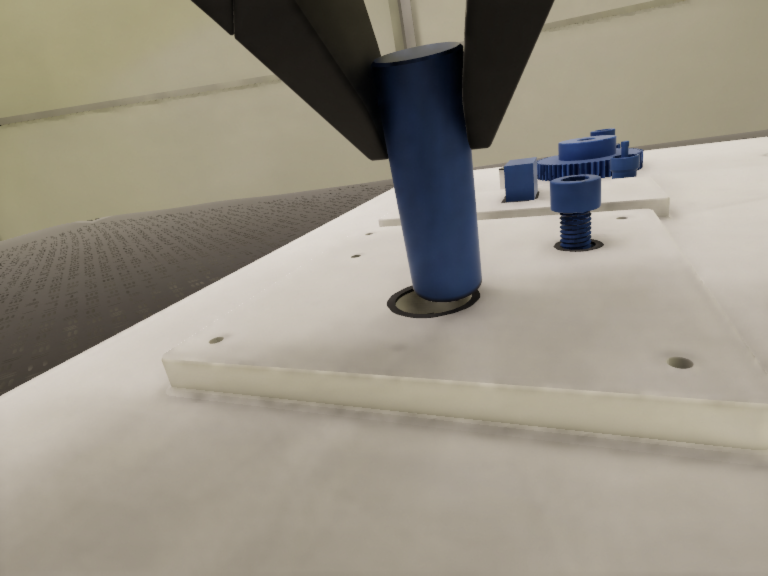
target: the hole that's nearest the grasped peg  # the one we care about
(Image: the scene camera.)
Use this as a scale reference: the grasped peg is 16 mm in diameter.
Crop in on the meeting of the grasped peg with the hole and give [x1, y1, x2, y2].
[250, 10, 610, 370]
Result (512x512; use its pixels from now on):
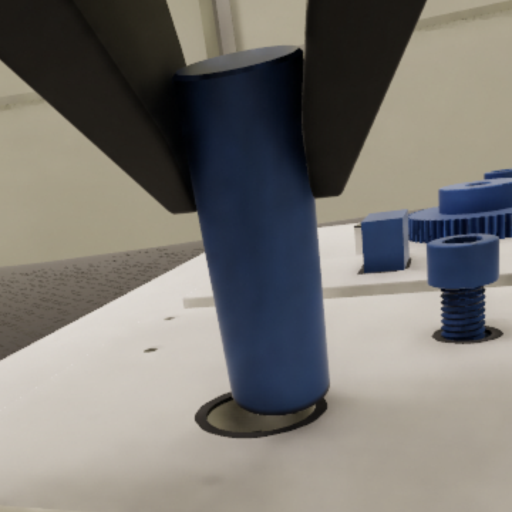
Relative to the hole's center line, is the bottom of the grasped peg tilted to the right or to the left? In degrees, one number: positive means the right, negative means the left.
1.2
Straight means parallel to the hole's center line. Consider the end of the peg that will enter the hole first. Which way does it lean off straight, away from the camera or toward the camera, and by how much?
Away from the camera, 13.8°
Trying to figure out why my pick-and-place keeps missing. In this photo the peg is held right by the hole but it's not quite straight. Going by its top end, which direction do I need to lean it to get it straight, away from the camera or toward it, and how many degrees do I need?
Away from the camera, 13.8°
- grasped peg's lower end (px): [280, 388]
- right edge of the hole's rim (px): [315, 402]
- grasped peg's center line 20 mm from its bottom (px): [265, 276]
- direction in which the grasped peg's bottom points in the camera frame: [0.19, 0.81, 0.55]
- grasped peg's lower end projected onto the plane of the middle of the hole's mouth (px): [282, 407]
